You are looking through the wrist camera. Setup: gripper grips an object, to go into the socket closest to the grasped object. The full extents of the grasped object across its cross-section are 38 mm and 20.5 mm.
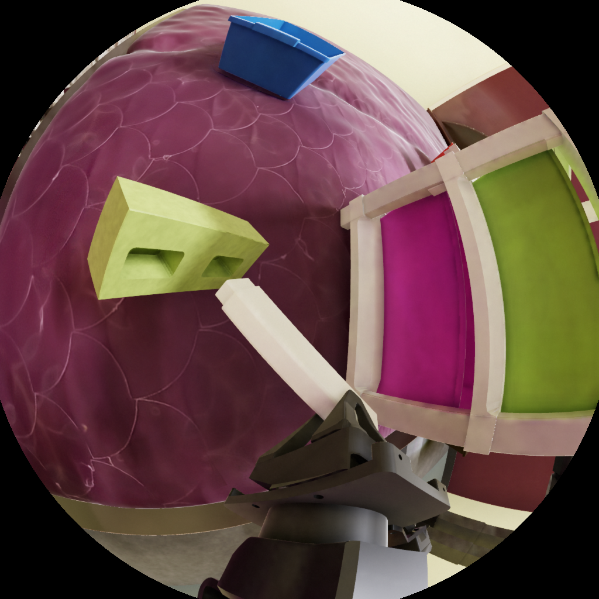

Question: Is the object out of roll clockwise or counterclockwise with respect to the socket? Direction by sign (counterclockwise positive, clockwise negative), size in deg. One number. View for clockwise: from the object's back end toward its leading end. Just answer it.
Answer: -2.1
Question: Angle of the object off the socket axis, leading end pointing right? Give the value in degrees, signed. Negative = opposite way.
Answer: -1.1
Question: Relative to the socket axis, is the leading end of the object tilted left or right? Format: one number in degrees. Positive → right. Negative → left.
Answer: -1.1
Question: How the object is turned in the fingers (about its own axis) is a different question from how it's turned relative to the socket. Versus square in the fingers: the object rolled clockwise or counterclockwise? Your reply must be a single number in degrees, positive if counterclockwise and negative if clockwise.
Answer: -2.8
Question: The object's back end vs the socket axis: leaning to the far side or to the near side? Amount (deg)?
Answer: Far side, 4.7°
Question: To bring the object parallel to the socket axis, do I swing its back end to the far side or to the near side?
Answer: Near side
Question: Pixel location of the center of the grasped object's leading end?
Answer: (232, 286)
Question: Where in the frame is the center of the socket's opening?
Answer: (223, 267)
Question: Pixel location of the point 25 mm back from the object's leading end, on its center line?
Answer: (253, 310)
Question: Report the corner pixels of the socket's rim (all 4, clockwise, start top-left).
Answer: (215, 255), (245, 258), (230, 277), (199, 277)
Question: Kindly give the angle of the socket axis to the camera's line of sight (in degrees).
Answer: 61.5°
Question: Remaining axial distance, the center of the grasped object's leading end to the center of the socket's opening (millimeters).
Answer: 18.0 mm
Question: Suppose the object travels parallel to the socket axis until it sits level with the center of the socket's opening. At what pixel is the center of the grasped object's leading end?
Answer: (220, 269)
